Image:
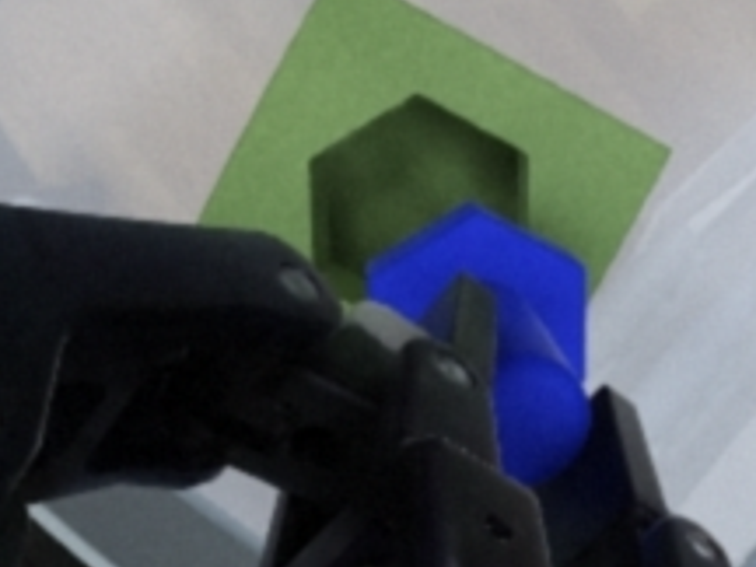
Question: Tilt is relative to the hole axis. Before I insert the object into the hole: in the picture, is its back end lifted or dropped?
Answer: Dropped

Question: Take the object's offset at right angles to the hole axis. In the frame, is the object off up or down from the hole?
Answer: down

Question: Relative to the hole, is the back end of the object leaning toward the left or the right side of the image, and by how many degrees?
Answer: Toward the right side, 6 degrees

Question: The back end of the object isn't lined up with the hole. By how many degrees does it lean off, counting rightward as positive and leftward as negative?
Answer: +6°

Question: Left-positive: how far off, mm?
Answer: -11 mm

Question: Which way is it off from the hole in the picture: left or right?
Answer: Right

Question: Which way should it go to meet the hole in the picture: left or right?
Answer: Left
